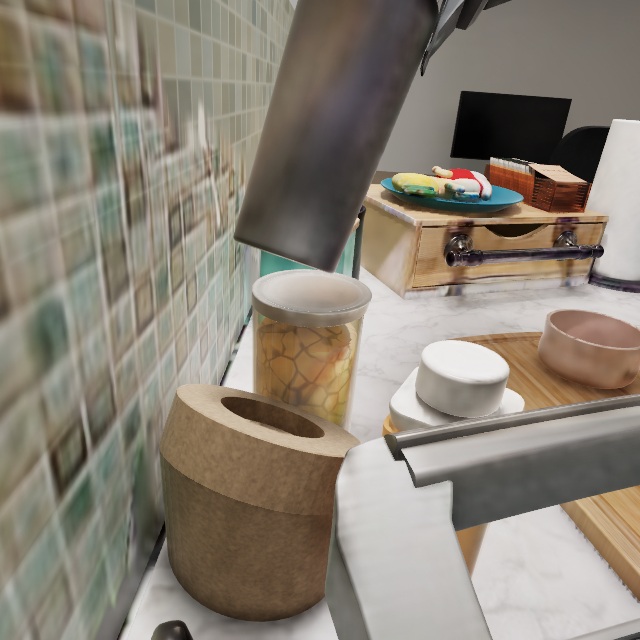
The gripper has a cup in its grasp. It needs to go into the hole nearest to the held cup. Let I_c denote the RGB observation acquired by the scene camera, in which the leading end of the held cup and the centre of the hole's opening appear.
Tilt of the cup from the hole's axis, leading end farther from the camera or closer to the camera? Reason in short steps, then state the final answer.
If it were straight, the cup would be seen about 96° from end-on
It's seen about 91° from end-on
Its back end leans 96 - 91 = 5° closer to the camera, so its leading end points farther from the camera
Answer: farther

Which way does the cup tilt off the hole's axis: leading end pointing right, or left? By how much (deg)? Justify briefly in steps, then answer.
Leading end at (283, 257)
50 mm back along its center line: (307, 184)
If it were straight, that would be at (307, 185)
The difference has a component of 0.0 px right
At about 1.54 px/mm, that's 0.0 / 1.54 = 0.0 mm
Its back end leans asin(0.0 / 50) = 0° that way
Answer: 0 deg

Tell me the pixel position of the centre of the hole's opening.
(273, 416)

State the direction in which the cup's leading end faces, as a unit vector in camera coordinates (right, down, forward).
[-0.32, 0.94, 0.08]

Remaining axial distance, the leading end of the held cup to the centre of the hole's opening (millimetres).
103.7 mm

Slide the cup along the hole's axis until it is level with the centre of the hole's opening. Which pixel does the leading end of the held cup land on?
(233, 407)
